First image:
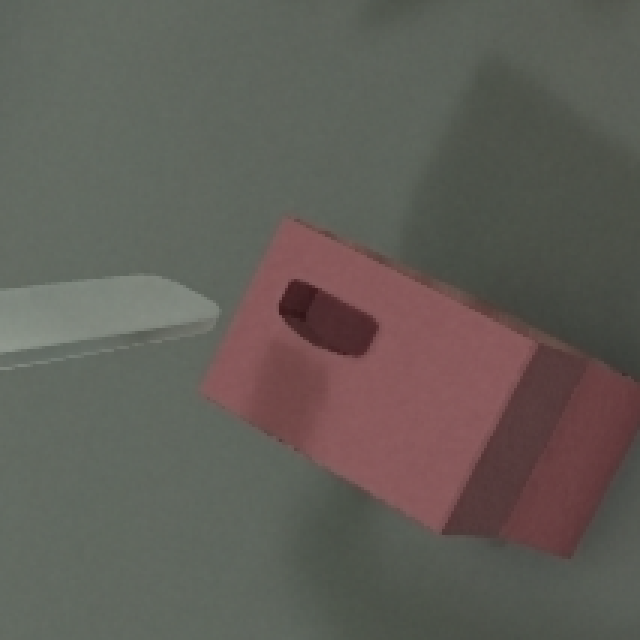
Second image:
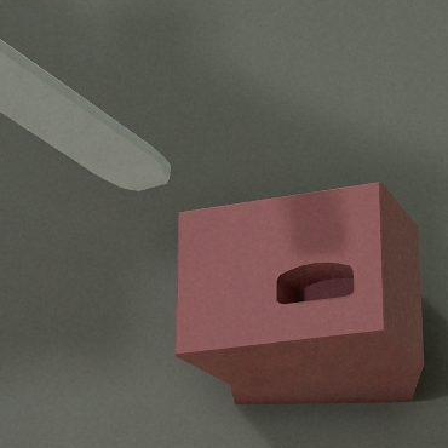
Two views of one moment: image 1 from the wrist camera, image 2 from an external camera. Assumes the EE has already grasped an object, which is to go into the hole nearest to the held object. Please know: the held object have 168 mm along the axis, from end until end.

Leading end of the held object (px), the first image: x=189, y=299
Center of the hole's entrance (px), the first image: x=325, y=321
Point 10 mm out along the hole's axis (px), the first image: x=298, y=313
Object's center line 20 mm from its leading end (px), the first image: x=127, y=309
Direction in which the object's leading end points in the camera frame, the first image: [0.40, -0.04, 0.91]
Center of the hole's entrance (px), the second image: x=314, y=281
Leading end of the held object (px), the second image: x=153, y=180
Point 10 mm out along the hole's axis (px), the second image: x=296, y=266
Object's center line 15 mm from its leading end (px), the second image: x=90, y=138
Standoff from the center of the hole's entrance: 54.8 mm
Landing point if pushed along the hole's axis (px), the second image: x=281, y=281
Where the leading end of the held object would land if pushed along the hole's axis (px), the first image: x=360, y=347
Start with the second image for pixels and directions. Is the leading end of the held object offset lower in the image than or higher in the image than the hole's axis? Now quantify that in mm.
0.7 mm higher
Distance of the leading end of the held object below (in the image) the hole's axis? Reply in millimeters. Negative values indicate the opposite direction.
-0.7
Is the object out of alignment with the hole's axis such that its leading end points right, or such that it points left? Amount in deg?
11.5 degrees right
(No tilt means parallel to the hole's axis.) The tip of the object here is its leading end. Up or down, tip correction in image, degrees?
Up 5.7°
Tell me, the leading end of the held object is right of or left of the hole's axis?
Left
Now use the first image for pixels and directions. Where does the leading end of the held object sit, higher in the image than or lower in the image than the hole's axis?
Lower
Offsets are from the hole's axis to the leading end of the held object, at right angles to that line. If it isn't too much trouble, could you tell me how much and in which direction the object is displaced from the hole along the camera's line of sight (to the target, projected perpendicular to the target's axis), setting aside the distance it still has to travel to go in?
6.6 mm toward the camera
